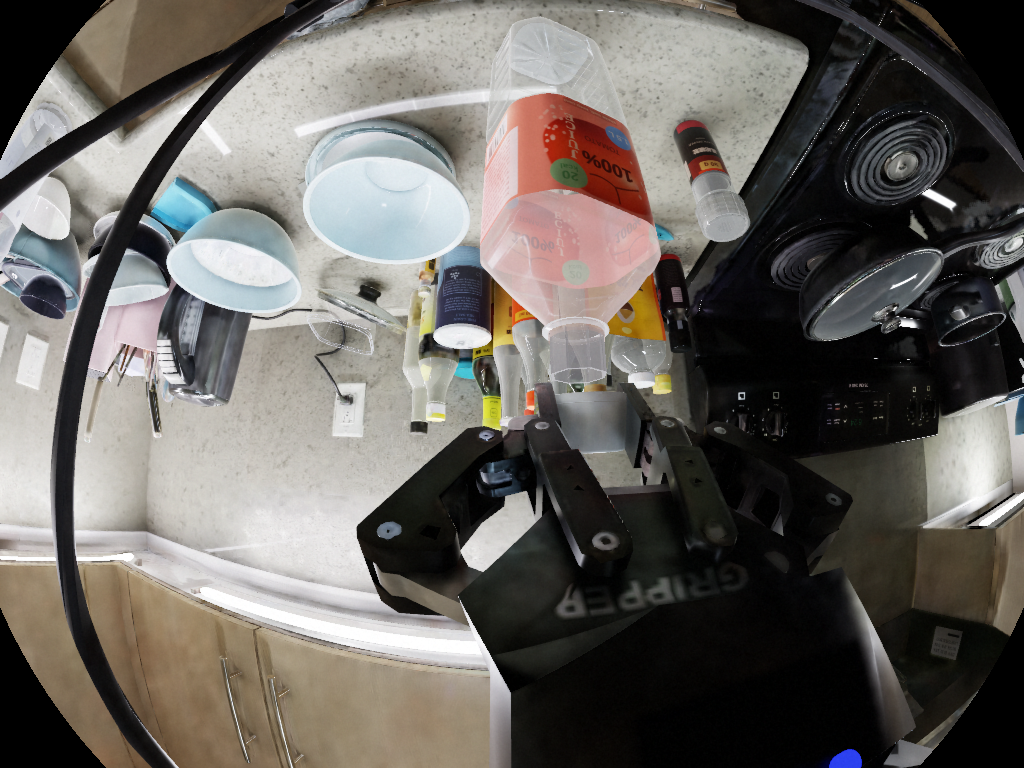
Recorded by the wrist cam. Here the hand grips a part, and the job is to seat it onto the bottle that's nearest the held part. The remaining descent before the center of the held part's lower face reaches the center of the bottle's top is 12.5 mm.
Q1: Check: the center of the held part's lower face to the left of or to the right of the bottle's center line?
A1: Right

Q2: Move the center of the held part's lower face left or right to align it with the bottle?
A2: Left

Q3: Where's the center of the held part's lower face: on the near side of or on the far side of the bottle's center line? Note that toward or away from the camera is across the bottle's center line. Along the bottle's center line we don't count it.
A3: Near side

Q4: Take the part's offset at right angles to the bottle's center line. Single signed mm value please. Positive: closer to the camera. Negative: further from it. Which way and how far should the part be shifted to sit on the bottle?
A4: -13.2

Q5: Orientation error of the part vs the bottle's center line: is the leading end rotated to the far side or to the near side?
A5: Near side

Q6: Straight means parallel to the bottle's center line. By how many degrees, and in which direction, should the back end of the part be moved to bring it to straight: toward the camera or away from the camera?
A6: 7.6°, toward the camera
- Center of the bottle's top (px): (578, 376)
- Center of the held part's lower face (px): (588, 395)
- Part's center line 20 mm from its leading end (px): (589, 443)
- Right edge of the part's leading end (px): (626, 393)
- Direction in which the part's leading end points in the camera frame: [-0.02, -0.99, 0.13]
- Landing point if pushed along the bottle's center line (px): (586, 367)
